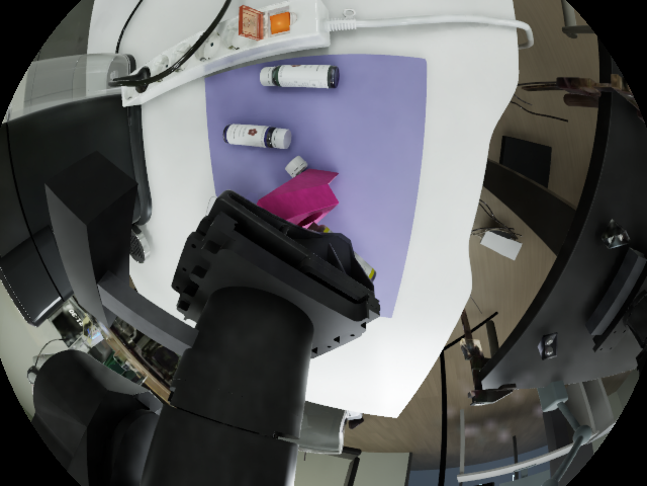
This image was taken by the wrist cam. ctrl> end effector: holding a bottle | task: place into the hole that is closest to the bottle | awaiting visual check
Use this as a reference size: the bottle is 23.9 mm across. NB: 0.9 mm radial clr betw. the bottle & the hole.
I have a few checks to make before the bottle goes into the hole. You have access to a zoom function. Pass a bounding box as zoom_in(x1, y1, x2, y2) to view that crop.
zoom_in(260, 150, 370, 260)
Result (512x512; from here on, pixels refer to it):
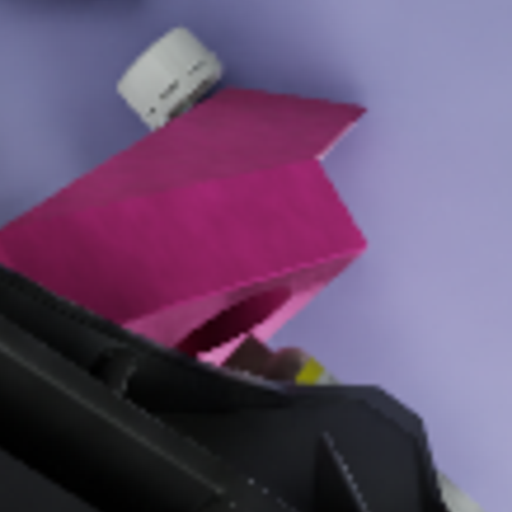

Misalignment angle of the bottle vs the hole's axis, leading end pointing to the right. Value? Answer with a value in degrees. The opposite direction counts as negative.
-20

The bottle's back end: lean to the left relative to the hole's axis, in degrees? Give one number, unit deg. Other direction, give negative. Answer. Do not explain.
-20

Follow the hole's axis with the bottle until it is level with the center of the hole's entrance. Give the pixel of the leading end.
[202, 331]

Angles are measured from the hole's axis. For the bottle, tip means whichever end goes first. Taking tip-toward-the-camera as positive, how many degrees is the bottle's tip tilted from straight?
13 degrees

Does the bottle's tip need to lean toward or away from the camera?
It needs to lean away from the camera.

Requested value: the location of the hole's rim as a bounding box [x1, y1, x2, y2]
[170, 287, 292, 360]

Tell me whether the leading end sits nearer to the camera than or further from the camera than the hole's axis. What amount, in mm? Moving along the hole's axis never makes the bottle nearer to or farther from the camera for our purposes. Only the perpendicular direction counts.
Hard to tell from this view: somewhere between 17.0 mm nearer and 0.0 mm. A closer look or another angle would help.

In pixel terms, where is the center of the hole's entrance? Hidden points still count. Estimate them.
[231, 324]

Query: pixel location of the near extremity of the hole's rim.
[224, 309]

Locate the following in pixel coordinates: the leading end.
[221, 364]

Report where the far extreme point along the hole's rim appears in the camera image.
[238, 337]

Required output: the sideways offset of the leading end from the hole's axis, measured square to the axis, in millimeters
8.1
